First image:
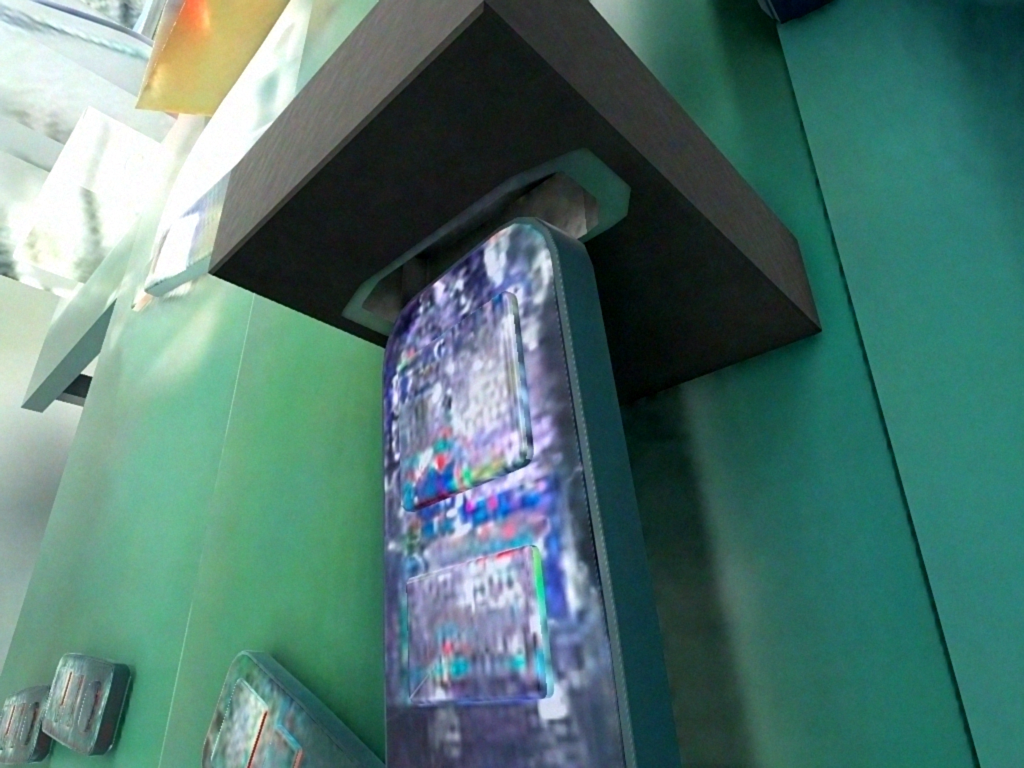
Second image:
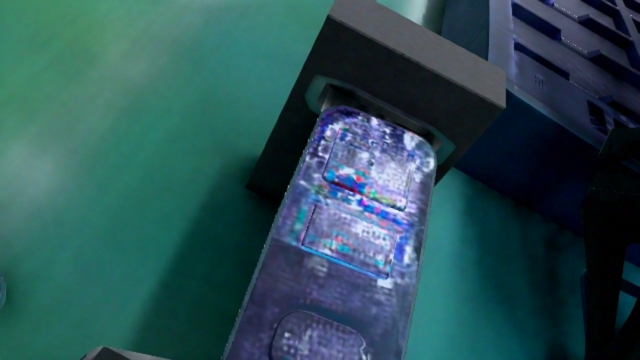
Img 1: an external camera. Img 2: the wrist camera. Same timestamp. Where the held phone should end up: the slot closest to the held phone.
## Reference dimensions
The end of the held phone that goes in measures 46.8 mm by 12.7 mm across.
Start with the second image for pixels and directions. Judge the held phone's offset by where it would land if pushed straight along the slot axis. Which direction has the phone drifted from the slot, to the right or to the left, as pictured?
It has drifted to the right.
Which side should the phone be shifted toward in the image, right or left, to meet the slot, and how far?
Left, 1 mm
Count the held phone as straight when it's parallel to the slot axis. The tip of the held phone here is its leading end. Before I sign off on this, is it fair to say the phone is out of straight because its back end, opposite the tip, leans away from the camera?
Yes
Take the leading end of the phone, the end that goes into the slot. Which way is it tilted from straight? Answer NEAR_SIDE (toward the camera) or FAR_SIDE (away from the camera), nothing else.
NEAR_SIDE
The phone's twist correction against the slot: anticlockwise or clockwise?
The twist correction is clockwise.
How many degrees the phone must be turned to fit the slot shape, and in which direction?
5.8° clockwise
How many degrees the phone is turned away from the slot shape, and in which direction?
5.8° counterclockwise
